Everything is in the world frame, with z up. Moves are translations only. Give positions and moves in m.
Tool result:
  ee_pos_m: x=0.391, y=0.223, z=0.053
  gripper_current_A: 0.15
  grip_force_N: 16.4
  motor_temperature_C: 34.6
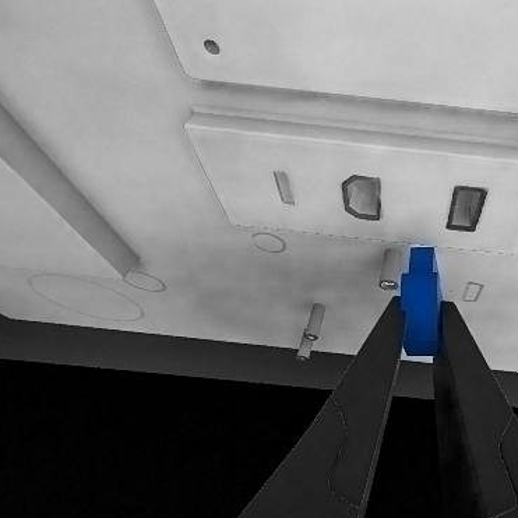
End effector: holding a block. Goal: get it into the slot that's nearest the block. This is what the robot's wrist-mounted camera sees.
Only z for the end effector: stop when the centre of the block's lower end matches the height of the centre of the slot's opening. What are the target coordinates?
x=0.391, y=0.223, z=0.028
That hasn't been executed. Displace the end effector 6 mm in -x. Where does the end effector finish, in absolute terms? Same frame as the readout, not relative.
x=0.385, y=0.223, z=0.053
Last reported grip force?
16.4 N
